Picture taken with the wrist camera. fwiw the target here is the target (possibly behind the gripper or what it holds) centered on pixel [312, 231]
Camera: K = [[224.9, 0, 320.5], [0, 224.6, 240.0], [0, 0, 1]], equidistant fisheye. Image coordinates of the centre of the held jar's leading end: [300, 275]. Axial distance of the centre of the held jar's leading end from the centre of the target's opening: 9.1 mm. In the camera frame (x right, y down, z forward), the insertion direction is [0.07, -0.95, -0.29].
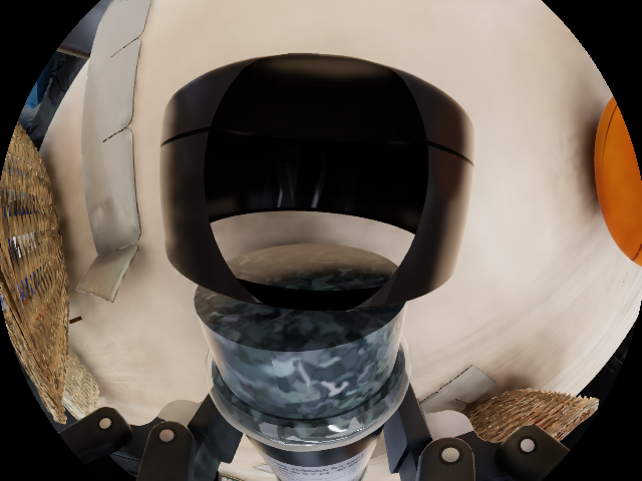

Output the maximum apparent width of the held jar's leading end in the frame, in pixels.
216
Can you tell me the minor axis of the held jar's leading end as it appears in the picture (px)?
106
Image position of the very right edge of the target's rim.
[419, 237]
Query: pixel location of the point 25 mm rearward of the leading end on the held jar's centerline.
[308, 363]
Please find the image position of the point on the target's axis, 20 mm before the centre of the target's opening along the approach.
[307, 321]
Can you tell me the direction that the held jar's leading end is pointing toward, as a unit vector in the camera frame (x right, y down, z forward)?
[-0.03, -0.96, -0.29]
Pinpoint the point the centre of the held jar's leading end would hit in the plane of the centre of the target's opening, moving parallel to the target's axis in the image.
[301, 230]
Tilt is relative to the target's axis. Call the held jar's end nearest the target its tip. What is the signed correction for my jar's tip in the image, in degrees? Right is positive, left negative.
6°
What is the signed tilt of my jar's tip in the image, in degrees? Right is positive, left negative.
-6°
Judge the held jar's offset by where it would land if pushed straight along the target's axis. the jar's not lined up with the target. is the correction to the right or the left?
to the right
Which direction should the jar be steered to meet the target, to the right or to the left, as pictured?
It should be steered to the right.
